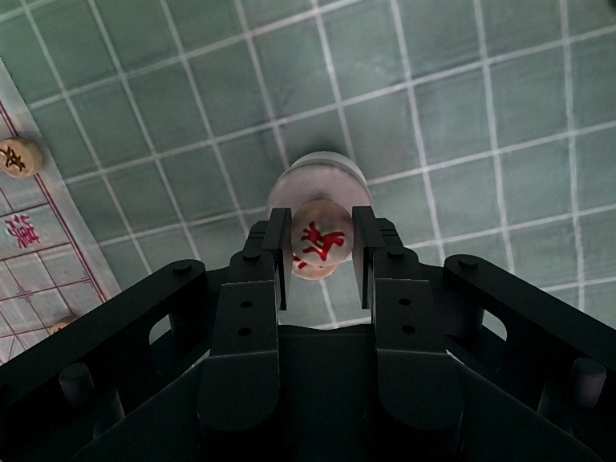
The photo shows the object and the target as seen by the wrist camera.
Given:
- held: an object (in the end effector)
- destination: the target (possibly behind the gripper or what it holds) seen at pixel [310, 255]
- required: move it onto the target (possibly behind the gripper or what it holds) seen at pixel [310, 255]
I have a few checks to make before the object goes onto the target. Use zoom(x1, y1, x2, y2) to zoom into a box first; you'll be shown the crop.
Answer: zoom(230, 80, 460, 310)
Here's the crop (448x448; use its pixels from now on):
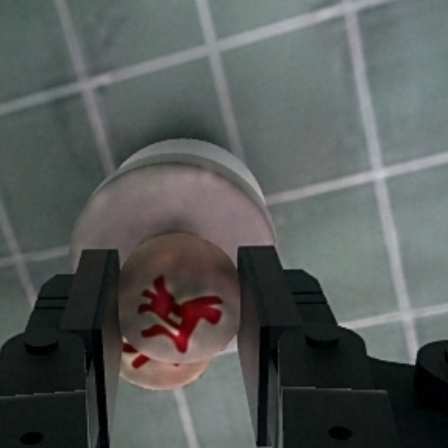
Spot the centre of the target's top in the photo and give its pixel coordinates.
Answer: [156, 341]
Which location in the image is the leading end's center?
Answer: [178, 287]
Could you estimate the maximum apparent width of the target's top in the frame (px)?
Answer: 115 px
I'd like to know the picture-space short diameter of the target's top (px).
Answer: 102 px
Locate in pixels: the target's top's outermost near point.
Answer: [168, 290]
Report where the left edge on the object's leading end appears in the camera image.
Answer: [117, 277]
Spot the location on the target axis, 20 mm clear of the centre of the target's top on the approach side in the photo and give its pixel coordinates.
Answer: [145, 387]
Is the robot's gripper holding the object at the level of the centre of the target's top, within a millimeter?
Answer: no
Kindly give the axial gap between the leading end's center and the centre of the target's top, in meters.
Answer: 0.0053 m
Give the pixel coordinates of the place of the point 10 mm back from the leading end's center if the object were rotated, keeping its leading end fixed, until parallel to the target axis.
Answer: [174, 307]
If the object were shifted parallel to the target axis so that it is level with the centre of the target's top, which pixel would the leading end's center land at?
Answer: [180, 278]
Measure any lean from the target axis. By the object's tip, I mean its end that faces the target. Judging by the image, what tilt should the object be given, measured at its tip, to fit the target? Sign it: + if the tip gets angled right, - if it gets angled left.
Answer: 7°
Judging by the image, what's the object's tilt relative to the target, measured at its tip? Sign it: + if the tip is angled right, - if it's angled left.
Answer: -7°
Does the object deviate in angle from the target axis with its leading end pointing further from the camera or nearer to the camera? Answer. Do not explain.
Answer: nearer
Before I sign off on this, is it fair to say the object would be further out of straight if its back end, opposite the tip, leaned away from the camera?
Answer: Yes
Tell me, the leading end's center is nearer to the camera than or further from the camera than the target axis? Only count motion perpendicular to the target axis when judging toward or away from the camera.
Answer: nearer
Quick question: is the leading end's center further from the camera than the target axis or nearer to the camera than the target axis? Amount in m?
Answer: nearer, 0.0157 m
